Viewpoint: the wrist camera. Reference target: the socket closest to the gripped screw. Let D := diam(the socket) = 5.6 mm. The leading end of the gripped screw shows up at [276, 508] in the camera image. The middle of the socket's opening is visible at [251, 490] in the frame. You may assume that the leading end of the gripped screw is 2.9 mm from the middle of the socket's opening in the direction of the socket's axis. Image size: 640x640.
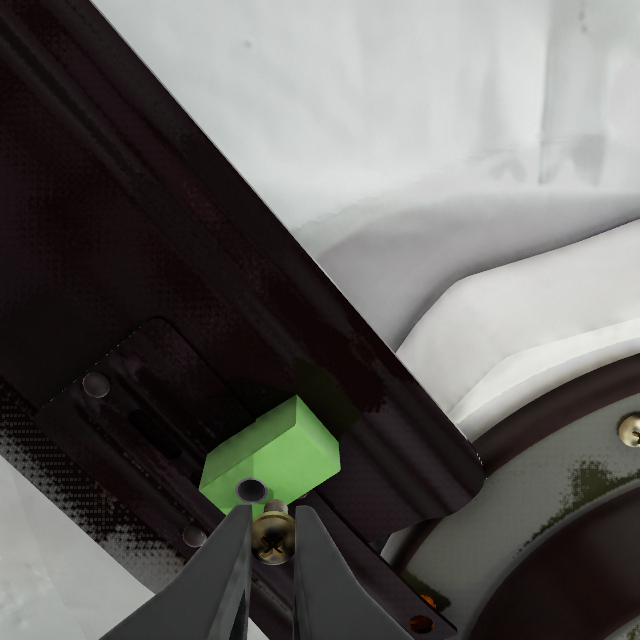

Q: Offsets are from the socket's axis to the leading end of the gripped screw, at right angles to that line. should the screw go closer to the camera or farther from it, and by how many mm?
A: closer to the camera, 1.7 mm
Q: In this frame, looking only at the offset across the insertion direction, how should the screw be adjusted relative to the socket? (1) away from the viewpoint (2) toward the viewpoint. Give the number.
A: 2
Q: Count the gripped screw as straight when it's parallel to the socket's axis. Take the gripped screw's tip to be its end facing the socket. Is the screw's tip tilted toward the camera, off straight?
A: No.
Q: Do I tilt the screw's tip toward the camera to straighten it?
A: Yes.
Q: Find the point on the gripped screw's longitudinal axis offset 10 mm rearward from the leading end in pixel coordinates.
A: [273, 538]
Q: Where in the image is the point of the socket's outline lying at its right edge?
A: [265, 491]
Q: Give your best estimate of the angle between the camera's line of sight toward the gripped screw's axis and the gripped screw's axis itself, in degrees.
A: 32 deg
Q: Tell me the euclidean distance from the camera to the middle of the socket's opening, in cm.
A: 13.0 cm
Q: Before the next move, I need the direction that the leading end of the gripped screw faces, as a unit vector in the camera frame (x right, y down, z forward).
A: [-0.02, -0.25, 0.97]
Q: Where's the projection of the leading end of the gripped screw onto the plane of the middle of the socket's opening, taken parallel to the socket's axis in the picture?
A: [276, 499]
